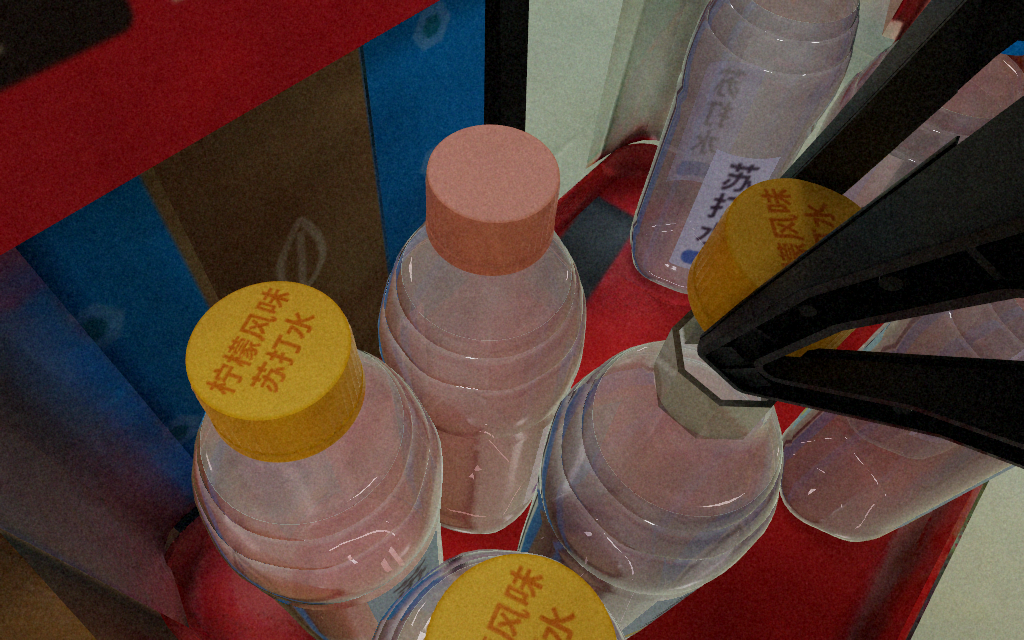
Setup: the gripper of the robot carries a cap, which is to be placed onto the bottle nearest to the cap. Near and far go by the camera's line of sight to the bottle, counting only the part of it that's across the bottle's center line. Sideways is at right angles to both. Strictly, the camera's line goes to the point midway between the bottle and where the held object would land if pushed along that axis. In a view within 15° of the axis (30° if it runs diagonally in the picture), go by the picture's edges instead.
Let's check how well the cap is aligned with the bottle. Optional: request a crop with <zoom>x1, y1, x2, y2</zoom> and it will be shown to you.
<zoom>590, 180, 880, 470</zoom>
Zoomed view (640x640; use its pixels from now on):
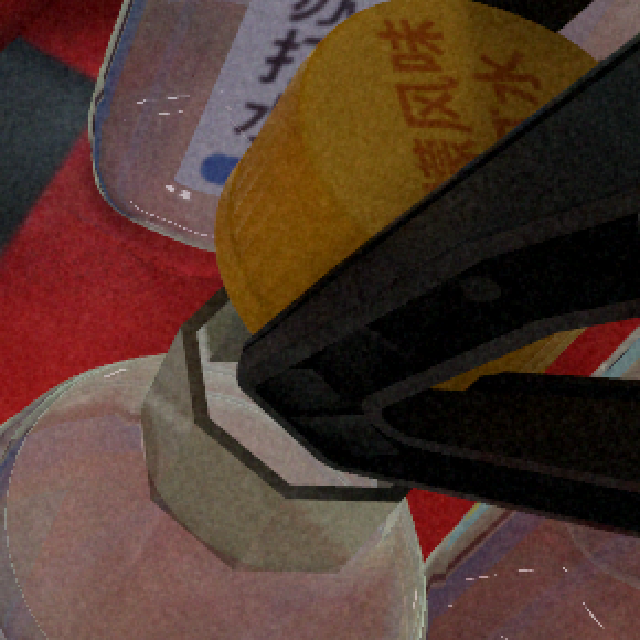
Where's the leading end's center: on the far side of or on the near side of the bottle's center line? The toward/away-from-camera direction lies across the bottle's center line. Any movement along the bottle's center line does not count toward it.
far side
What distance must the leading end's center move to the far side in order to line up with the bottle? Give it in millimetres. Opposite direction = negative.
-9.1
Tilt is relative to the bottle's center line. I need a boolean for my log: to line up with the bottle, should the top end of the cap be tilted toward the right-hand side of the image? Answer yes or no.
no
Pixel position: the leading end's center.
(387, 263)
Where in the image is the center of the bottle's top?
(319, 378)
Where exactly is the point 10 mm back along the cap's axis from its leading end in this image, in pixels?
(437, 200)
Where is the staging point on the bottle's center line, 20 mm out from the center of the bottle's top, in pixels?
(404, 253)
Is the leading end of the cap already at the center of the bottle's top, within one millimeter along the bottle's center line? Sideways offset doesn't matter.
no
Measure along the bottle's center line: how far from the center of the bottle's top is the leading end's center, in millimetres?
7.4 mm
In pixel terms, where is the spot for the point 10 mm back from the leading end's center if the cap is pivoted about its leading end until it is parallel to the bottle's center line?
(432, 196)
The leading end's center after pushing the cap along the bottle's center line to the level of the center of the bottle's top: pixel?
(357, 307)
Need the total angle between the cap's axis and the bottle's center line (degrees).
3
